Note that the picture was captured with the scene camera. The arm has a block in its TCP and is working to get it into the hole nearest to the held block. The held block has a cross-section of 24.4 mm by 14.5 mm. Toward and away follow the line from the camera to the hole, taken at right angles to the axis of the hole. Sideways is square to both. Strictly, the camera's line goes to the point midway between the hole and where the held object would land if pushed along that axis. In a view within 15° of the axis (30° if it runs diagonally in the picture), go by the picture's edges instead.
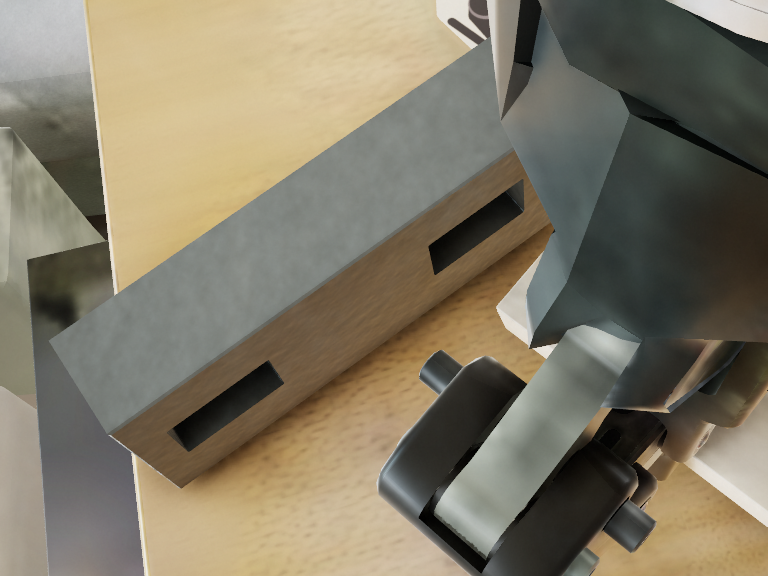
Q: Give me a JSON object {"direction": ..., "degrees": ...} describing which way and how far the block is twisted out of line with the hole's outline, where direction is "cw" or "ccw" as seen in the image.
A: {"direction": "ccw", "degrees": 7}

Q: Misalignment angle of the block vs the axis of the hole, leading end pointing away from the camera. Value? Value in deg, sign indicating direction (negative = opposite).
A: 1

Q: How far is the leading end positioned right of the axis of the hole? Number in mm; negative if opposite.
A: 2.4

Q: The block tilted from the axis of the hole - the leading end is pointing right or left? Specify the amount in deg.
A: left, 12 degrees

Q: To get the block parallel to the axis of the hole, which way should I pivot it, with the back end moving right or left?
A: left

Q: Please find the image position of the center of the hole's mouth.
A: (478, 228)

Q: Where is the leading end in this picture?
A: (534, 277)

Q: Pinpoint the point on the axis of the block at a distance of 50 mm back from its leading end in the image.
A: (720, 412)

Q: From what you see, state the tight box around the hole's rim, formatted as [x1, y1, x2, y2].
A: [428, 178, 524, 275]

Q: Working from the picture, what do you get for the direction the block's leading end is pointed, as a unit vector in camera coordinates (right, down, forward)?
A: [-0.72, -0.56, 0.41]

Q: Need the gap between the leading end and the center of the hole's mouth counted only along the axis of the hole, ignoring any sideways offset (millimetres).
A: 17.7 mm

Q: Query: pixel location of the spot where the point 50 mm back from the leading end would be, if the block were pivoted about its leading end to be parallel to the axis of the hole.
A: (684, 449)

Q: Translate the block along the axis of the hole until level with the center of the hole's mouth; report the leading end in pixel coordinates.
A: (486, 222)
